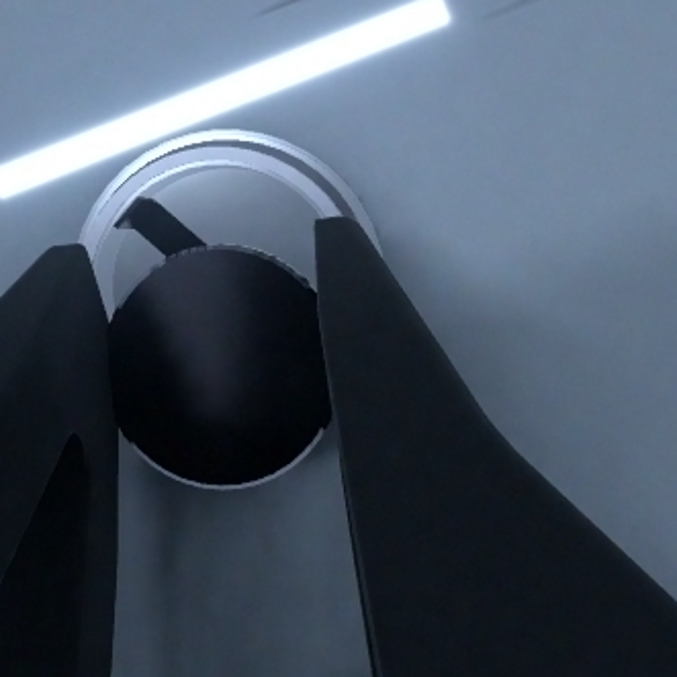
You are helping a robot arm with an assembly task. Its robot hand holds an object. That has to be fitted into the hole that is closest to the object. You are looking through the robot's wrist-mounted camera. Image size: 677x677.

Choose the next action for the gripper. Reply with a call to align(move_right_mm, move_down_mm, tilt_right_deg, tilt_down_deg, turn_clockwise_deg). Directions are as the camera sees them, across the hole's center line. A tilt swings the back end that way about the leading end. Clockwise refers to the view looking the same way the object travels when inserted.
align(-0.8, -5.7, -1, 0, 0)
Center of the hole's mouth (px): (217, 291)
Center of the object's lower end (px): (224, 361)
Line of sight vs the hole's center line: 8°
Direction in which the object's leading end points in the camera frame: [0.11, 0.10, 0.99]
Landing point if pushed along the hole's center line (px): (227, 358)
